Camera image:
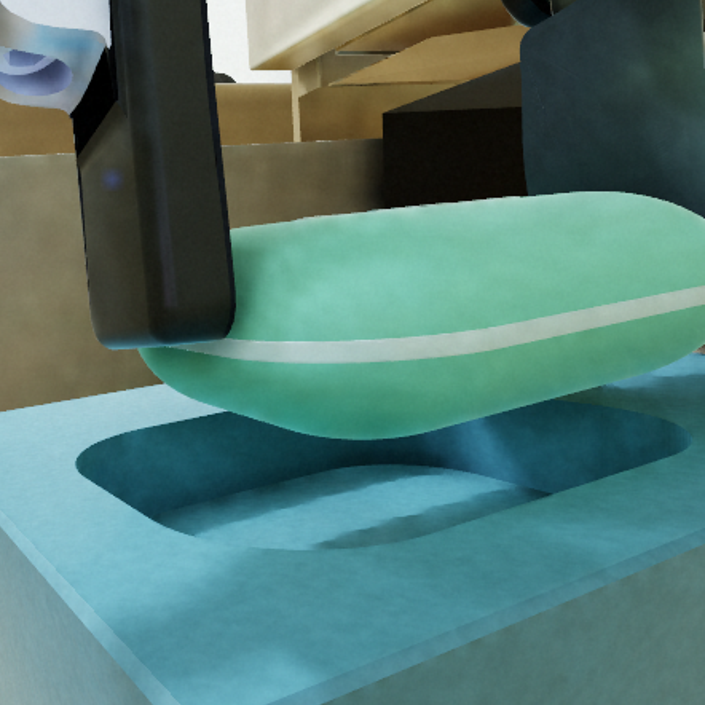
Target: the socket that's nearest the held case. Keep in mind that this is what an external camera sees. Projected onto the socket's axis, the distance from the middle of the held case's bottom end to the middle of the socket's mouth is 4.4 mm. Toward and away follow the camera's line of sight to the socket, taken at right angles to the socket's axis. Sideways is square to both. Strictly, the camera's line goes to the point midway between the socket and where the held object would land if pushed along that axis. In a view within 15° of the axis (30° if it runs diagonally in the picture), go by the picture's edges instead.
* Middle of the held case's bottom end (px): (408, 392)
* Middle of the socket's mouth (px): (354, 438)
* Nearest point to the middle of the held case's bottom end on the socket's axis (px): (352, 401)
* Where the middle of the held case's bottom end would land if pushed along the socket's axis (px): (409, 428)
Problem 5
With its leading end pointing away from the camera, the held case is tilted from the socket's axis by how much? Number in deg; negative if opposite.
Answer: 1.9
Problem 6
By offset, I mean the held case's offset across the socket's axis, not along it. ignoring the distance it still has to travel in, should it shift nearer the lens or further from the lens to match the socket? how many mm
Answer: nearer the lens, 5.0 mm
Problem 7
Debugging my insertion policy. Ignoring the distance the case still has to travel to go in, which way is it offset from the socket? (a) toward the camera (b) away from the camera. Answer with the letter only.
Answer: b
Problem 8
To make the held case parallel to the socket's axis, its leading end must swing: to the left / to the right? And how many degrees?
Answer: Right, 0.5 degrees
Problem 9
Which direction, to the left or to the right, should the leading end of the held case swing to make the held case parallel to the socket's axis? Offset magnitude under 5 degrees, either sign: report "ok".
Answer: ok
